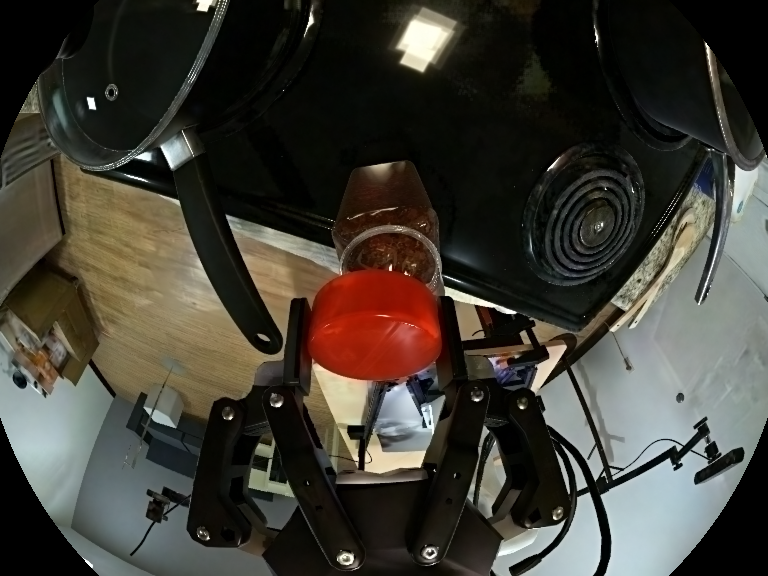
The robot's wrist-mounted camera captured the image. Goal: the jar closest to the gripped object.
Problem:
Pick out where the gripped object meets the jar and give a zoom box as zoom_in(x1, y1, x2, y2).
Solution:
zoom_in(260, 140, 490, 370)
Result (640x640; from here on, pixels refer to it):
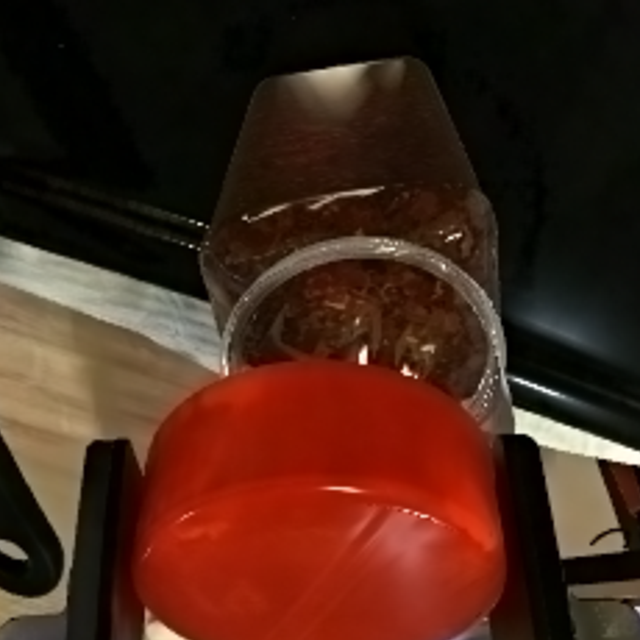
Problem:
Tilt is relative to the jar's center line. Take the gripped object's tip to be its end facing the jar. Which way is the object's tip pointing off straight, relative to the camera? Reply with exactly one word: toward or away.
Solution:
toward
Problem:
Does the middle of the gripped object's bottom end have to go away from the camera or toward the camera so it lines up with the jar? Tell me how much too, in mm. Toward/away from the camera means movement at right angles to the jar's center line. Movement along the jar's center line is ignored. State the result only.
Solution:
Toward, 1.7 mm
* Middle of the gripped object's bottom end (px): (318, 482)
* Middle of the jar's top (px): (366, 444)
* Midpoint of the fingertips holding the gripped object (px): (314, 445)
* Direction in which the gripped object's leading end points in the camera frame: [-0.02, -0.74, 0.67]
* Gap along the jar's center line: 7.1 mm
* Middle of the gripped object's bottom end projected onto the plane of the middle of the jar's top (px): (319, 452)
